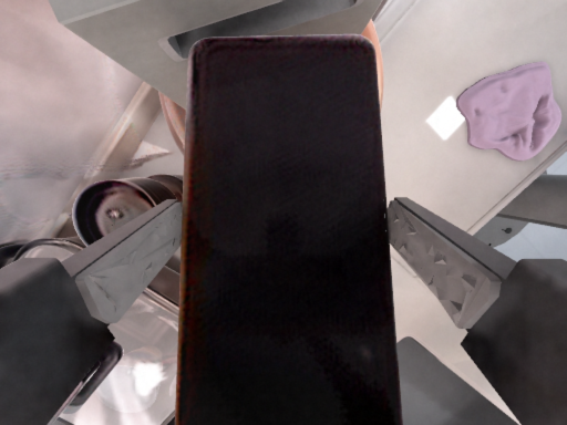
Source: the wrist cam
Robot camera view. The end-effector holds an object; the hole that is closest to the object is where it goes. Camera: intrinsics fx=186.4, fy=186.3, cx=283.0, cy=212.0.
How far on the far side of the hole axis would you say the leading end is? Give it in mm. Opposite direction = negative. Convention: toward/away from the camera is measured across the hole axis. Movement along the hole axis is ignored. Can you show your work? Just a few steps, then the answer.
Leading end at [280, 43], hole at [267, 20]
Gap along the axis ≈ 9.1 mm
Pushed straight in, it lands at [274, 19]
Its miss has a component of 1.7 px to the far side
Scale that way ≈ 1.8 px/mm
Offset = 1.7 / 1.8 = 0.9 mm
Answer: +0.9
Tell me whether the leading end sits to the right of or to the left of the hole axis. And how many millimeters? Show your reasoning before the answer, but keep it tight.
Leading end at [280, 43], hole at [267, 20]
Gap along the axis ≈ 9.1 mm
Pushed straight in, it lands at [274, 19]
Its miss has a component of 8.1 px right
Scale that way ≈ 2.47 px/mm
Offset = 8.1 / 2.47 = 3.3 mm
Answer: Right, 3.3 mm
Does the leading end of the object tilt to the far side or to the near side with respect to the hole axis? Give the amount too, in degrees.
Far side, 21 degrees
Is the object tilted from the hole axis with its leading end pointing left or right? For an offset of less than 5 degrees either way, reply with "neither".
Right
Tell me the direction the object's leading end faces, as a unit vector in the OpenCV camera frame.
[-0.02, -0.99, 0.10]
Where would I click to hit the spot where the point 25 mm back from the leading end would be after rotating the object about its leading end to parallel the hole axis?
[296, 105]
